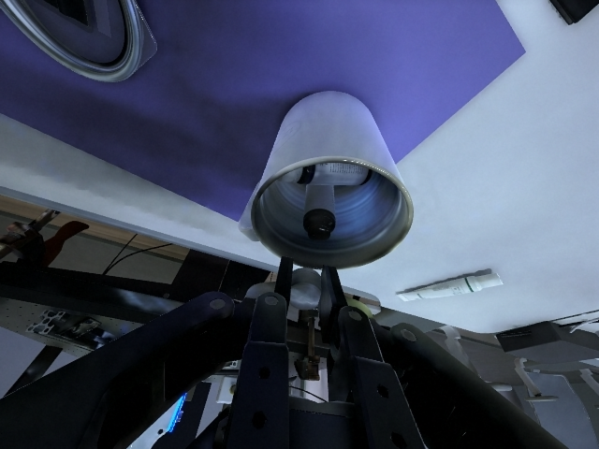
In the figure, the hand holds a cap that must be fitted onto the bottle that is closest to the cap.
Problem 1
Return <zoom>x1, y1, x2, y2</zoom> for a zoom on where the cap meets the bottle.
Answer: <zoom>260, 200, 390, 330</zoom>
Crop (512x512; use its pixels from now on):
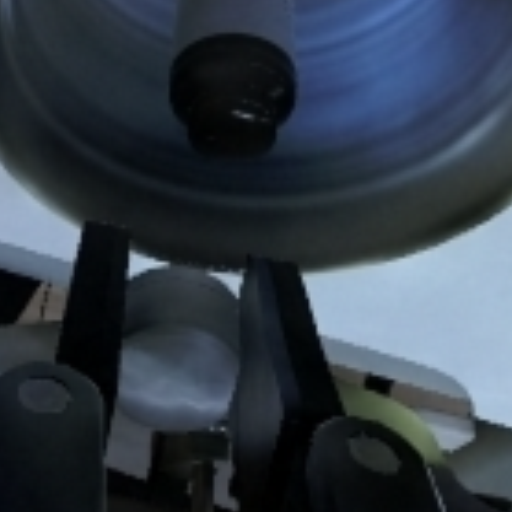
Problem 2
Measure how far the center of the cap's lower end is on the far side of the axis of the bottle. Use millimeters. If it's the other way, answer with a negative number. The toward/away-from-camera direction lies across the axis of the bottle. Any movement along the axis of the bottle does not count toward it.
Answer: 8
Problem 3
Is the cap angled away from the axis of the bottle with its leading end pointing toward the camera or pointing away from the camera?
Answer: Away
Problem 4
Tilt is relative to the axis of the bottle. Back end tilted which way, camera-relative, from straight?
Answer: Toward the camera.
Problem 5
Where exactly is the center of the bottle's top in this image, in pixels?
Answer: [231, 135]
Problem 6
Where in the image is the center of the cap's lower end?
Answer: [174, 318]
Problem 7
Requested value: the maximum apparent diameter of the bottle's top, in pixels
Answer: 90 px
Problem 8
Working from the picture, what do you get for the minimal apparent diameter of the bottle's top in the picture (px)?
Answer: 58 px
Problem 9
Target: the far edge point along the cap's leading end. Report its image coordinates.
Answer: [174, 369]
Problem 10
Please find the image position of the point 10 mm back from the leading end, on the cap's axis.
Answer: [173, 364]
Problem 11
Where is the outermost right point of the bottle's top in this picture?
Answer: [277, 137]
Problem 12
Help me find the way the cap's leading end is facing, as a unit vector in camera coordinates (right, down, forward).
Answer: [0.04, -0.43, 0.90]
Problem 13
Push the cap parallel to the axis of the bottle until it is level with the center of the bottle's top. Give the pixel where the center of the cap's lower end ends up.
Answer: [185, 160]
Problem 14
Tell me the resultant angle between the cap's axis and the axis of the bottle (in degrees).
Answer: 21°
